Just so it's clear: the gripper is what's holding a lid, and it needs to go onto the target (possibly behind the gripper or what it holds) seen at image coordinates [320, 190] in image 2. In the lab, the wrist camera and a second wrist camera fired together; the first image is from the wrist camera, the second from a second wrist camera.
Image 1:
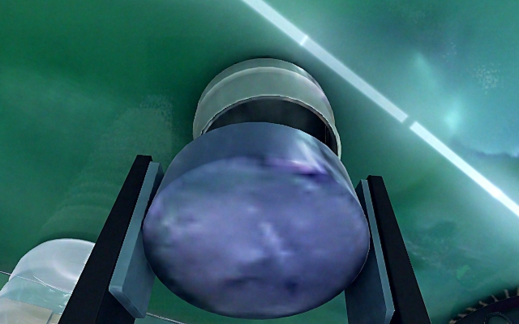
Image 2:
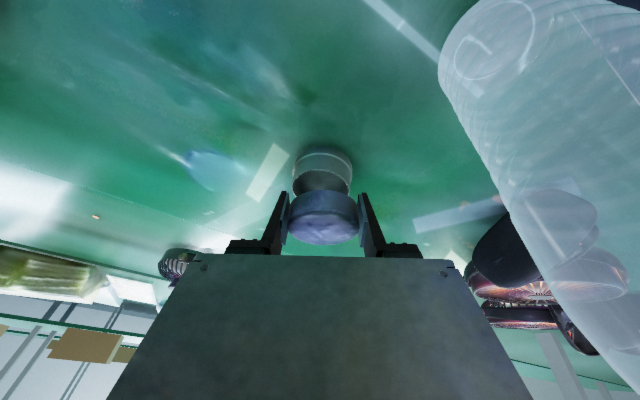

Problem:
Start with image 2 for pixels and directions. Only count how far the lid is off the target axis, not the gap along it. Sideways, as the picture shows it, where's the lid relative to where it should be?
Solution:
Too far right
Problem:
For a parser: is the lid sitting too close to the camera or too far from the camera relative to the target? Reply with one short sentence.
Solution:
It is too close to the camera.
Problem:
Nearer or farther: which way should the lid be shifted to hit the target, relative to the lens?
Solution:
Farther
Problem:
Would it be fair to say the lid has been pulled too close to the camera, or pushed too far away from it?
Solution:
pulled
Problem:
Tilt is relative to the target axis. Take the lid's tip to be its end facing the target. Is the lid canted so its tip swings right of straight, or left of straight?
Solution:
Left
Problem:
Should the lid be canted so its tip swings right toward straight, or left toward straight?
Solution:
Right
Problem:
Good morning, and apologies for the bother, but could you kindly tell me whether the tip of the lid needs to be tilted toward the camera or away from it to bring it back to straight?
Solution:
Away
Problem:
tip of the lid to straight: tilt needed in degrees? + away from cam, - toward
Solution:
+3°
